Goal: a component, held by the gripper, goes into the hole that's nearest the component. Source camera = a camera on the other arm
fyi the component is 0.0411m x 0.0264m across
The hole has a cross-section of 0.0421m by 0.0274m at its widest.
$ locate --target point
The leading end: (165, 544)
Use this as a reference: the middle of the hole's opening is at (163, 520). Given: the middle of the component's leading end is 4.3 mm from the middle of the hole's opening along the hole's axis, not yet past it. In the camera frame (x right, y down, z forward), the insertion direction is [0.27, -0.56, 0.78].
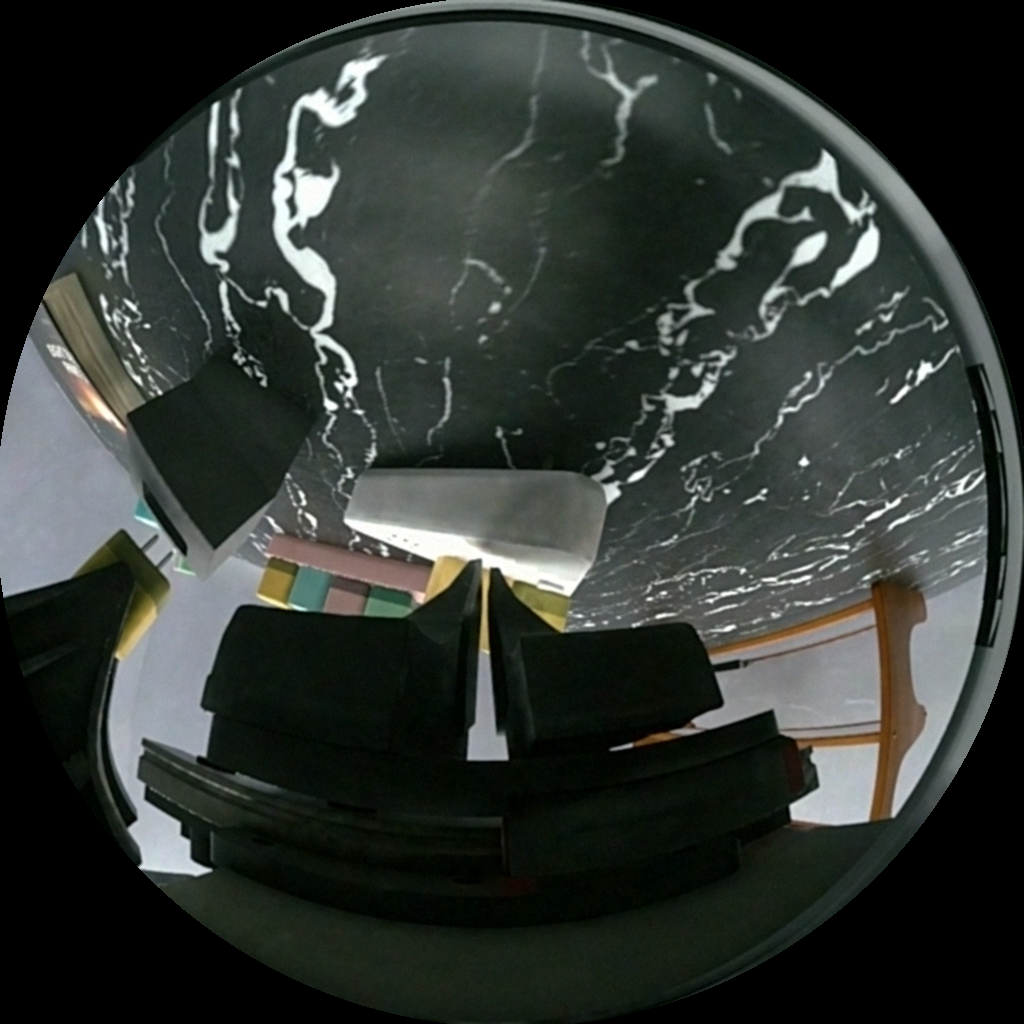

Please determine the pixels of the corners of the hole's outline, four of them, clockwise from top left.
(141, 476), (188, 544), (186, 559), (143, 498)

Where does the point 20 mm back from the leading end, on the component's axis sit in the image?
(141, 568)

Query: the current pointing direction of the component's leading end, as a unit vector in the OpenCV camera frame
[0.10, -0.54, 0.83]

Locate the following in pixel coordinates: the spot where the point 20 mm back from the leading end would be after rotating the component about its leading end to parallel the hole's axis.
(140, 568)

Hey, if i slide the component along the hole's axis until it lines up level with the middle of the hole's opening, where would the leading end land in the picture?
(170, 539)

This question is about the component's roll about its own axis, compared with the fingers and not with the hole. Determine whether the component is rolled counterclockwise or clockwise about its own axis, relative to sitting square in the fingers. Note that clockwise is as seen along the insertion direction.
counterclockwise

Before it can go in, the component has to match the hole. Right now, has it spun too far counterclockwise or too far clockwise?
counterclockwise

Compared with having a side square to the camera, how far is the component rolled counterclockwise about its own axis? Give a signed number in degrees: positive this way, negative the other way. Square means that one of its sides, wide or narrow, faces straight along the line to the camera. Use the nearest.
19

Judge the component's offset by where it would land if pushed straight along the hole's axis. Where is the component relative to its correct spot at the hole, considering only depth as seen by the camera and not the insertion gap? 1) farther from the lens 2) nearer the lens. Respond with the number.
1

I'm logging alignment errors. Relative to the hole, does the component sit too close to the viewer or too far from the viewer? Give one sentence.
It sits too far from the viewer.

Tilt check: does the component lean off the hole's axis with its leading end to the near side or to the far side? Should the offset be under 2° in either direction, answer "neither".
far side

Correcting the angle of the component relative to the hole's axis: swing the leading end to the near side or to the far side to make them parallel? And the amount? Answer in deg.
near side, 10°
